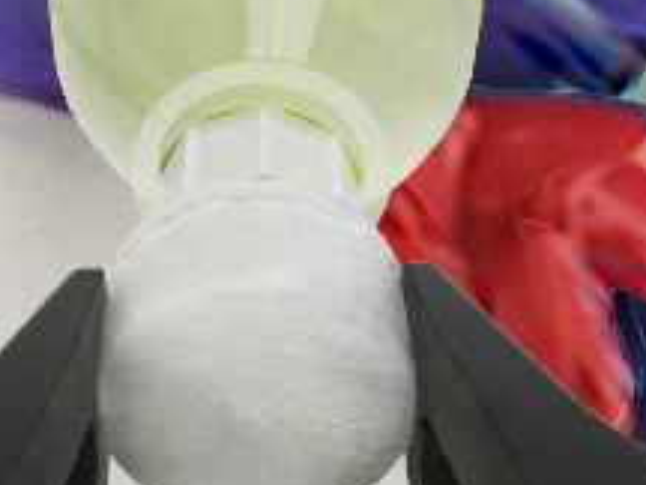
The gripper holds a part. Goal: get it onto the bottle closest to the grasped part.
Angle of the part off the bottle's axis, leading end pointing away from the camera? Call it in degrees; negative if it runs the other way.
4

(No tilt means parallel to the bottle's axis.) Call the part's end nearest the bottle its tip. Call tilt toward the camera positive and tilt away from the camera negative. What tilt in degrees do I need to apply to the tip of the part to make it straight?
+4°

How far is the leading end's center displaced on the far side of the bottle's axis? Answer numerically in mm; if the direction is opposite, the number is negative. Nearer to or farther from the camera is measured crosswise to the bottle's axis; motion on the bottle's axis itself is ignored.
-2

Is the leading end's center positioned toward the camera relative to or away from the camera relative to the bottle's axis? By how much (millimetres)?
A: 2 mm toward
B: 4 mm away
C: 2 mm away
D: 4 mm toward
A

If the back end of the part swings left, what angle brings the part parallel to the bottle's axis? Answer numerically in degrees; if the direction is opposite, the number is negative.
1
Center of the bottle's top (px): (259, 253)
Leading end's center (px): (255, 303)
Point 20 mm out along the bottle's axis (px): (260, 387)
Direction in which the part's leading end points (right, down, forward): [0.01, -0.46, 0.89]
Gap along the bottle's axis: 10 mm
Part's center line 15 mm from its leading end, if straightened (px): (254, 414)
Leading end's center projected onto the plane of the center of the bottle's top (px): (255, 243)
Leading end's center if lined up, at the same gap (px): (260, 314)
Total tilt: 4°
